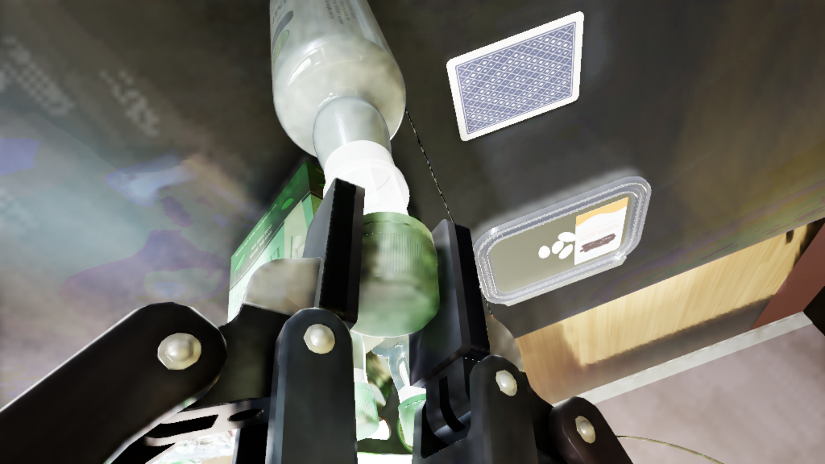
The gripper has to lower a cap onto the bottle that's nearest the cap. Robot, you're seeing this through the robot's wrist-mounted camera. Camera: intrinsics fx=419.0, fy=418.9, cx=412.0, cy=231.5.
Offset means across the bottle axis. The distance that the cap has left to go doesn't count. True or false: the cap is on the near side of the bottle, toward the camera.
False
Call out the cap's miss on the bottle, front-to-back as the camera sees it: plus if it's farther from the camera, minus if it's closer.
+2.1 mm
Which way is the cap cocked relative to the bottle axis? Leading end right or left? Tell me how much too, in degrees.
right, 12 degrees
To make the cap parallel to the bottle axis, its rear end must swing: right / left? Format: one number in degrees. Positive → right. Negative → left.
12
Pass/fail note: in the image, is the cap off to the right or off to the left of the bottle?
Off to the right
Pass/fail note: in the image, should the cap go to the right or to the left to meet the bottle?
To the left
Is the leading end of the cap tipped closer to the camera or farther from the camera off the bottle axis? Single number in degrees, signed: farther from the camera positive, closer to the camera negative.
3
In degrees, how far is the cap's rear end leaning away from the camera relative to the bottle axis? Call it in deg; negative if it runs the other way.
-3
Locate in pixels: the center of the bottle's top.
(374, 228)
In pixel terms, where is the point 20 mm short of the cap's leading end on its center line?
(384, 310)
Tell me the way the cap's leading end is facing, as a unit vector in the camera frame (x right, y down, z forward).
[-0.03, -0.71, 0.70]
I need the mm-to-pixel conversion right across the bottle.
3.8
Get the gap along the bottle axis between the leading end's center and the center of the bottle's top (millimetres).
5.1 mm
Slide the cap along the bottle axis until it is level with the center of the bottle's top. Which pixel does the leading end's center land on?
(382, 232)
